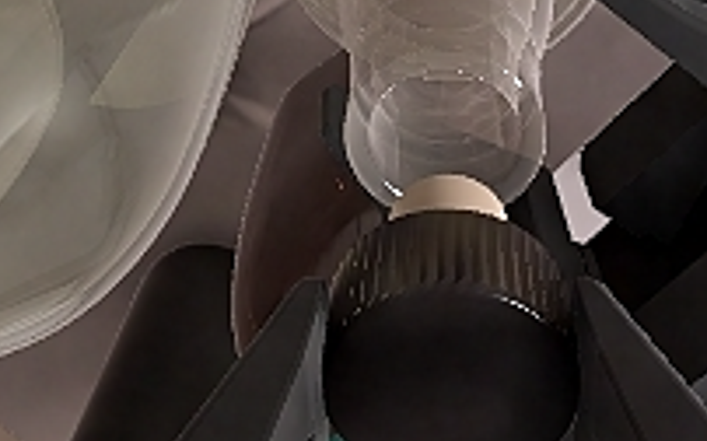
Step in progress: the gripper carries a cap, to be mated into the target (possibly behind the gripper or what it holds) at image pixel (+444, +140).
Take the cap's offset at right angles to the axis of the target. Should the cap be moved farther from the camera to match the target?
No
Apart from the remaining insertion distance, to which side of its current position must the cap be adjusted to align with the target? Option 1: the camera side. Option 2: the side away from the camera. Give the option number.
1
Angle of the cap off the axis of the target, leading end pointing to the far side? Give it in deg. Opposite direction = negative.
-0.9
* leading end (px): [447, 218]
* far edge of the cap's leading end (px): [447, 264]
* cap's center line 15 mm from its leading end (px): [448, 304]
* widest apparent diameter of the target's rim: 155 px
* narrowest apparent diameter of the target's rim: 133 px
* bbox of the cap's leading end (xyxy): [389, 169, 505, 264]
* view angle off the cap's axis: 39.3°
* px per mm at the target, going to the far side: 5.8
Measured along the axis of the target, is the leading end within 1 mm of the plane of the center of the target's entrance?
no
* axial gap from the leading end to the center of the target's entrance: 15 mm
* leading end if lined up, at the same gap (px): [444, 205]
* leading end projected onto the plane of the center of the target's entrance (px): [447, 152]
